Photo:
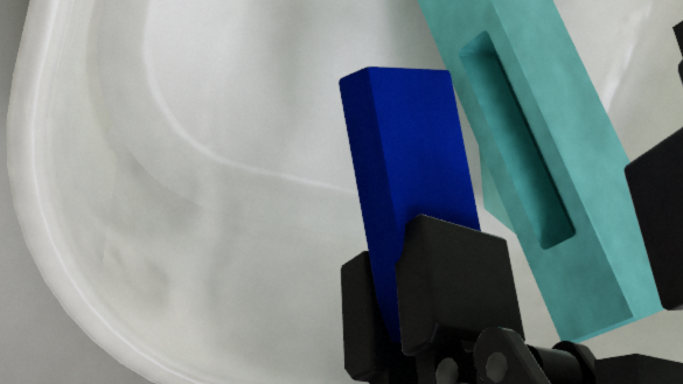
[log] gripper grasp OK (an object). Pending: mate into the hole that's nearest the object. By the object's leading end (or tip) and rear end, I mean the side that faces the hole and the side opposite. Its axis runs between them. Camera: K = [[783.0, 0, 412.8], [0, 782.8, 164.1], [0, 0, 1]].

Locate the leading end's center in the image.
(458, 194)
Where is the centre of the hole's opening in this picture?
(513, 137)
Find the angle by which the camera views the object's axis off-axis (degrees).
40.9
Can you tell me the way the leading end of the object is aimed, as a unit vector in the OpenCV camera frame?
[0.69, -0.06, 0.72]
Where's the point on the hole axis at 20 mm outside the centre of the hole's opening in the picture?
(443, 141)
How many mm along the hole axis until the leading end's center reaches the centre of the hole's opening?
18.4 mm
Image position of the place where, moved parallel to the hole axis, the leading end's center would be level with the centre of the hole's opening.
(522, 185)
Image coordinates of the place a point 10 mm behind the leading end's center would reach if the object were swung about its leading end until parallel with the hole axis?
(418, 200)
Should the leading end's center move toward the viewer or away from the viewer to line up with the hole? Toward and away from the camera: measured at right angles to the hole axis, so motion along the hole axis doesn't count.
Away
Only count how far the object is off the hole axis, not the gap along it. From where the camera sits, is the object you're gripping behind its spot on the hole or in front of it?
In front
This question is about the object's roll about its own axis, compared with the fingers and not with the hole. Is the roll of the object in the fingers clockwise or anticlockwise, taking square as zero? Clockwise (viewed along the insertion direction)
Clockwise
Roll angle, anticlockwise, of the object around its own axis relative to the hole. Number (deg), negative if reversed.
-14.6
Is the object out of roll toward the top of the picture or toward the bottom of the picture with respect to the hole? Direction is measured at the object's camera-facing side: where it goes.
Down
